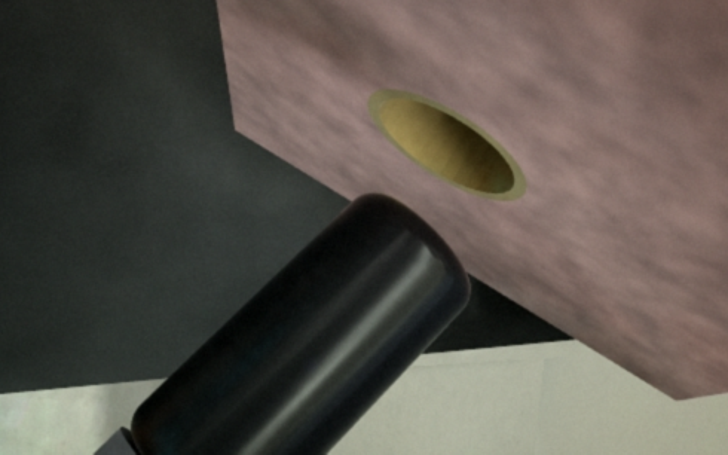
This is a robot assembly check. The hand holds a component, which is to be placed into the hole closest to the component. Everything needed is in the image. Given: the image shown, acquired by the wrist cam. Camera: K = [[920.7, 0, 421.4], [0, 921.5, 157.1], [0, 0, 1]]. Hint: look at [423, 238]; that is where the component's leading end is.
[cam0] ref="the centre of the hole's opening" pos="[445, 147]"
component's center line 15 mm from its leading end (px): [288, 374]
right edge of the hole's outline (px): [511, 188]
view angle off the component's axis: 76.0°
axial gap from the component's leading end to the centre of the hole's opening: 11.5 mm
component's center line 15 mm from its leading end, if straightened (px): [324, 402]
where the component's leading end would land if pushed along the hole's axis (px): [491, 126]
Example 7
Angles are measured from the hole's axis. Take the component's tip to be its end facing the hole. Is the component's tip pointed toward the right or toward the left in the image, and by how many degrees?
Toward the right, 13.1°
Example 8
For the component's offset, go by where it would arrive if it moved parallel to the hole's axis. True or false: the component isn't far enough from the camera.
True
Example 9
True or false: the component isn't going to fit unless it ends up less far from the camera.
False
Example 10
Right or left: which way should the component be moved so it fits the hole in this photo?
left
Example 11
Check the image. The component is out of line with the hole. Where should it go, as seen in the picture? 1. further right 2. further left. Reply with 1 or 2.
2
